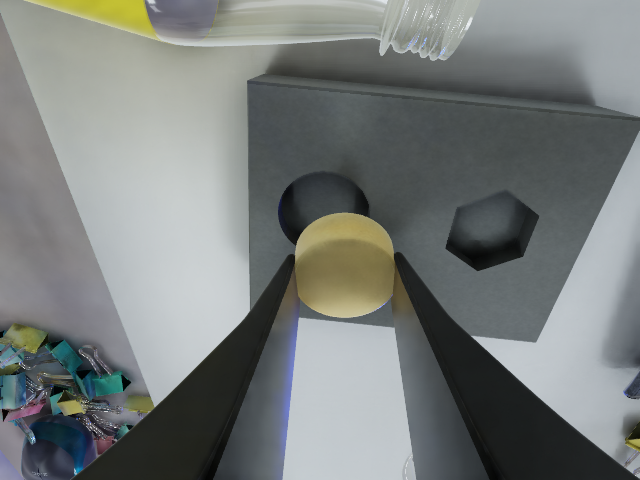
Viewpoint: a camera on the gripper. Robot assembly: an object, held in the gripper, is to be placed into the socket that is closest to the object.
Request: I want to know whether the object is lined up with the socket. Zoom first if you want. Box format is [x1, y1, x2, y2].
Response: [210, 130, 470, 390]
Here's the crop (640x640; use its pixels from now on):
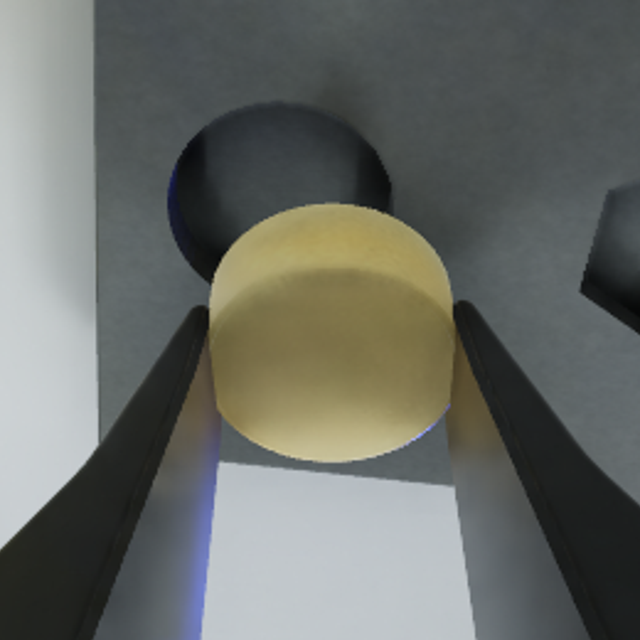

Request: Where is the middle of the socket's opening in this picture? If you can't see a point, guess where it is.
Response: (279, 211)

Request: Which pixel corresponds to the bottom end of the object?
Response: (330, 304)

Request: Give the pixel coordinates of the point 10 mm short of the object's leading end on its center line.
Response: (331, 353)

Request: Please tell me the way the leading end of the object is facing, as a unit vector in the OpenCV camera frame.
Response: [0.04, -0.58, 0.82]

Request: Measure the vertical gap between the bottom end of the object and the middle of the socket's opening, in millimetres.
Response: 16.7

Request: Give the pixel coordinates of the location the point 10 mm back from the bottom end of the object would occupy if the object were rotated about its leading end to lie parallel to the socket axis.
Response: (329, 345)

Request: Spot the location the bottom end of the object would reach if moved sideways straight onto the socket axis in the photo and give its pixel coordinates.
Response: (272, 264)

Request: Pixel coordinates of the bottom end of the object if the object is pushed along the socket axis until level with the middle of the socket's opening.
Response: (330, 248)

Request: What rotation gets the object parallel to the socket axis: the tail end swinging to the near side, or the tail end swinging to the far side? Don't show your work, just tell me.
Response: Near side

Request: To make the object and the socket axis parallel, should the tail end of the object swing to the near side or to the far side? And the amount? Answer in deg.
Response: 7° to the near side

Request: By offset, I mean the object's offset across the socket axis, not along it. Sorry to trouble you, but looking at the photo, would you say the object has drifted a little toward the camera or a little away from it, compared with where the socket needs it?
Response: away

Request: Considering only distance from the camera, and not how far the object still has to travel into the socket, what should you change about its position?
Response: Move it closer to the camera

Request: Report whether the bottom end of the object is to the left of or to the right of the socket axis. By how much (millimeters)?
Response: 8.0 mm right

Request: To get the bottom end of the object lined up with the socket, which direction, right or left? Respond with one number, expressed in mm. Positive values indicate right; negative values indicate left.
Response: -8.0
